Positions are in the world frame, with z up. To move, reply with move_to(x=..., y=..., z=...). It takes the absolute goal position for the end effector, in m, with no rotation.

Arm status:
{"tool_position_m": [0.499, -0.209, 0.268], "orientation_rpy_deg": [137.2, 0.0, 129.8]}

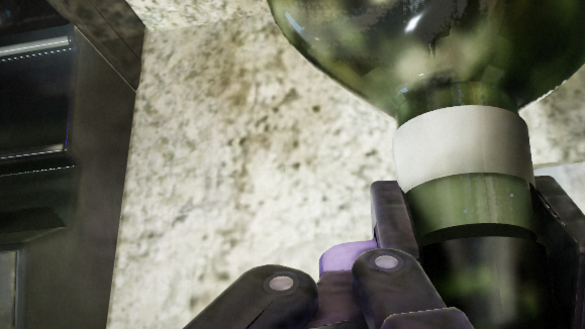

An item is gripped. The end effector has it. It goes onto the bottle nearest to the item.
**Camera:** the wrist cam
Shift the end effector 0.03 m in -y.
move_to(x=0.499, y=-0.239, z=0.268)
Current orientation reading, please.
[137.2, 0.0, 129.8]
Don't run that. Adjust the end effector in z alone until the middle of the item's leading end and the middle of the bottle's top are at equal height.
move_to(x=0.499, y=-0.209, z=0.265)
